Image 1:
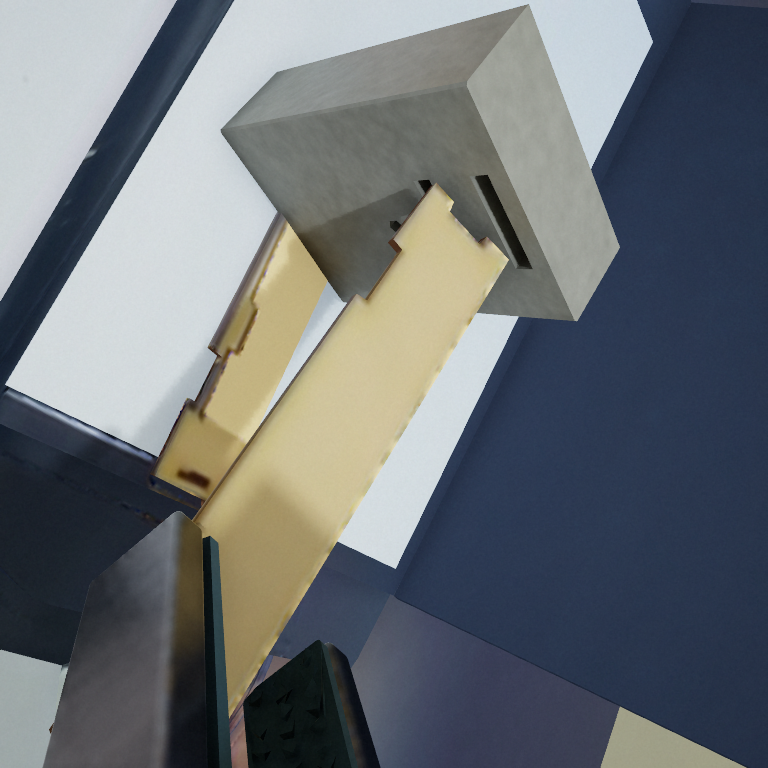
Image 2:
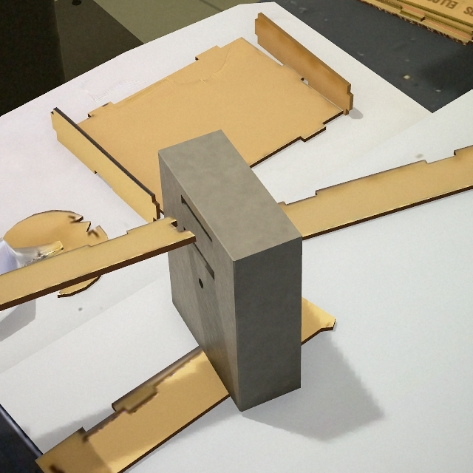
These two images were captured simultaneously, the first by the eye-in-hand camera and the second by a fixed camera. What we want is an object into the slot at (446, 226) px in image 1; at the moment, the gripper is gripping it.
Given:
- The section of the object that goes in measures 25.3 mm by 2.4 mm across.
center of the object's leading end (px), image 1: (470, 223)
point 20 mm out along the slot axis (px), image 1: (404, 283)
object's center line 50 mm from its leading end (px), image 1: (357, 390)
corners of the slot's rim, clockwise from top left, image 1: (413, 180), (429, 179), (476, 267), (461, 267)
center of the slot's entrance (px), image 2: (198, 253)
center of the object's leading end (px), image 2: (184, 228)
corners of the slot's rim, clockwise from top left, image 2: (183, 226), (214, 272), (214, 281), (184, 235)
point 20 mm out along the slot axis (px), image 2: (150, 270)
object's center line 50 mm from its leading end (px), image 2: (59, 271)
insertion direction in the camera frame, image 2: [0.90, -0.33, 0.29]
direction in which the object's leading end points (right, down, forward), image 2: [0.90, -0.32, 0.31]
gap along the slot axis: 3.7 mm
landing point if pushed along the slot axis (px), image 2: (193, 224)
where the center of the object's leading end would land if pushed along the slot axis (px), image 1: (478, 212)
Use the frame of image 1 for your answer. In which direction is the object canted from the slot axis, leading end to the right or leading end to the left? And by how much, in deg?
left, 1 deg
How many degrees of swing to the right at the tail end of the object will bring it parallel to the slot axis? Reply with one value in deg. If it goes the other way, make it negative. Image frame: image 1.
-1
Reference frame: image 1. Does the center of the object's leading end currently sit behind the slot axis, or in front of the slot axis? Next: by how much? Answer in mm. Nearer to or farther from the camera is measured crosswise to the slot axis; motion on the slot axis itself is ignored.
in front, 11.6 mm
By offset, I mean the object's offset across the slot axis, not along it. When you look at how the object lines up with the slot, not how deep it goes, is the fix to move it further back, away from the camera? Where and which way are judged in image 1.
Yes
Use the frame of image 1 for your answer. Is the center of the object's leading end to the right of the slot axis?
yes
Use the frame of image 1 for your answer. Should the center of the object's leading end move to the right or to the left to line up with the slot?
left
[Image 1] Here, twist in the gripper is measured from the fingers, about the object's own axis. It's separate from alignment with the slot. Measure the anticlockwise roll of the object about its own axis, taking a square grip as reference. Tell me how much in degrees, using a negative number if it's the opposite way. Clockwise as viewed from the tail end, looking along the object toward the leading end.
9
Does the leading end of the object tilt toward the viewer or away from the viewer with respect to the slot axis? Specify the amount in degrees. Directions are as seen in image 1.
away, 1 deg
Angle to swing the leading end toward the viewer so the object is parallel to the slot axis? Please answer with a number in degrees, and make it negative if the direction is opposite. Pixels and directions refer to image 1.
1
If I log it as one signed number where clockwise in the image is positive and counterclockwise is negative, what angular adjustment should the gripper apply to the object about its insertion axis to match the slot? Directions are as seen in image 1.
22°
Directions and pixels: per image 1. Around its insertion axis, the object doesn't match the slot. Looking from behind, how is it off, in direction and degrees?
Counter-clockwise by 22°
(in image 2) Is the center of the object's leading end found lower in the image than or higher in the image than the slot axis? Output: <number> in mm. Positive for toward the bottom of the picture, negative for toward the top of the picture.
-10.8
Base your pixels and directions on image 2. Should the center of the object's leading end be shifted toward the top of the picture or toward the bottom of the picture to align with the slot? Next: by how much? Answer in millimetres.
down, 10.8 mm
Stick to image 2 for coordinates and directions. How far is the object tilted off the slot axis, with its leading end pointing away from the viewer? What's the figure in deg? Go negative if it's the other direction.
1
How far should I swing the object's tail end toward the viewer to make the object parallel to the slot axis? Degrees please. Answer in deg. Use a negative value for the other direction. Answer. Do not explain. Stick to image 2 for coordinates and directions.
-1
